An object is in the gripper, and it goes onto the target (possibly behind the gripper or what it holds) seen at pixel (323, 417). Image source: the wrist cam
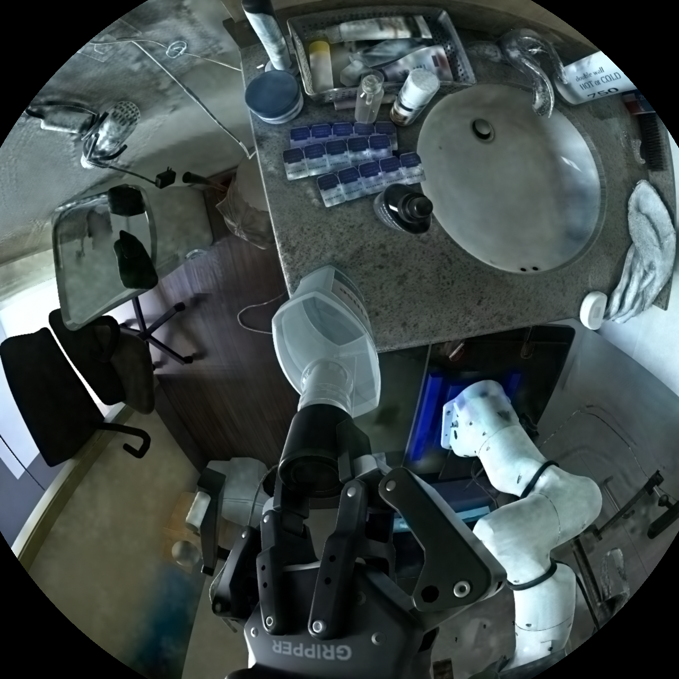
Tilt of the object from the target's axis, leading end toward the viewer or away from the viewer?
Away
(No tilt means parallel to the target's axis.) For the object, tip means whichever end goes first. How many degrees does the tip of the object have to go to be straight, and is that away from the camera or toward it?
4°, toward the camera
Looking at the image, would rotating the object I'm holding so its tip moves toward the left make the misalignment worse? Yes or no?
No
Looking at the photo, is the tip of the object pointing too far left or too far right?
It's pointing too far right.
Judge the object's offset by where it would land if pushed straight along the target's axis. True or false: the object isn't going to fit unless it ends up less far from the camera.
True
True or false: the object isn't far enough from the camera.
False
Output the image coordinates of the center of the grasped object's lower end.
[323, 429]
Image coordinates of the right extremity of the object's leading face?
[356, 432]
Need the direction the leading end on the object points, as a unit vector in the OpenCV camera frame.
[0.04, -0.37, 0.93]
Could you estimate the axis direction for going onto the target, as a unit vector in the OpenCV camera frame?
[0.02, -0.43, 0.90]
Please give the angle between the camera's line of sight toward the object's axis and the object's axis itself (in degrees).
41 degrees
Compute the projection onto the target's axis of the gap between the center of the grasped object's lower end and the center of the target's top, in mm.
9 mm
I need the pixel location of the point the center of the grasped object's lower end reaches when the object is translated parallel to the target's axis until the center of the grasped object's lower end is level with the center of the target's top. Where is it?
[324, 419]
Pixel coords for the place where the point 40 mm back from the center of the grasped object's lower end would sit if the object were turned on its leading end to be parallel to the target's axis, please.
[318, 480]
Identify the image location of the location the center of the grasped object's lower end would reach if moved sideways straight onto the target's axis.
[323, 427]
